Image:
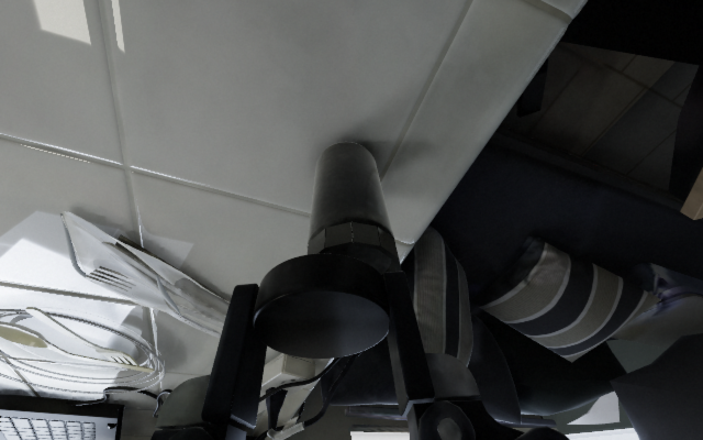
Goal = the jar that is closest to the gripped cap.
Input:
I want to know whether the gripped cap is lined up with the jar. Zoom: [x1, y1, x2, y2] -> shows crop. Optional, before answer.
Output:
[180, 130, 460, 410]
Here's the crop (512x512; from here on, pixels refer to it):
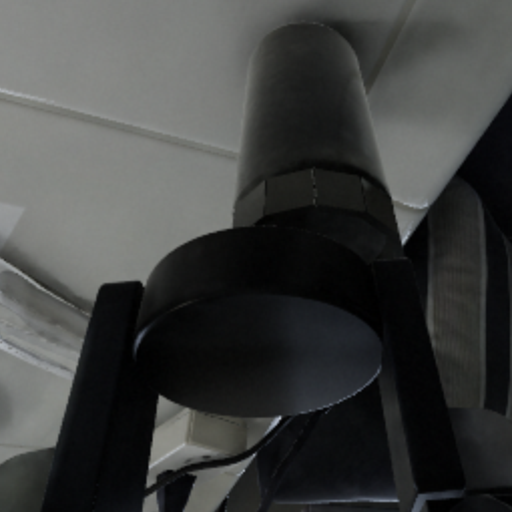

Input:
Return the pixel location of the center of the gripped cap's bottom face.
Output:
[263, 302]

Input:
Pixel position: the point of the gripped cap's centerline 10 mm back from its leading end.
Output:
[262, 349]

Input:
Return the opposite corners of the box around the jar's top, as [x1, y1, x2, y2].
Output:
[224, 204, 406, 322]

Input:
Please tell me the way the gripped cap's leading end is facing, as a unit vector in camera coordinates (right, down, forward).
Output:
[-0.06, -0.65, 0.76]

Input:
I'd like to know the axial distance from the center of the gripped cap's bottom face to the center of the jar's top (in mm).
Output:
9.7 mm

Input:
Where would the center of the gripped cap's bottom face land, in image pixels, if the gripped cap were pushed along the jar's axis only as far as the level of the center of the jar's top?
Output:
[264, 263]

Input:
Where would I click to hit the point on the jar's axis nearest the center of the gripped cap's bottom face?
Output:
[318, 308]

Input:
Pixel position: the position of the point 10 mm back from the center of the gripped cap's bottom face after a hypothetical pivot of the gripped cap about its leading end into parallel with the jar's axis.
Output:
[261, 349]

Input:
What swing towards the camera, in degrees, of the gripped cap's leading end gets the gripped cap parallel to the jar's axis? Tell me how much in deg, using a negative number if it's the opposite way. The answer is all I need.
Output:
-1

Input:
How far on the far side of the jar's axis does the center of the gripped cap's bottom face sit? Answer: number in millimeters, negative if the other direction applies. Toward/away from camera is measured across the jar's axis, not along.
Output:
-2.7

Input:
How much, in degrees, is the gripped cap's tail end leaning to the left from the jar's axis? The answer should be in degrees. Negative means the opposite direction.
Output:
-1
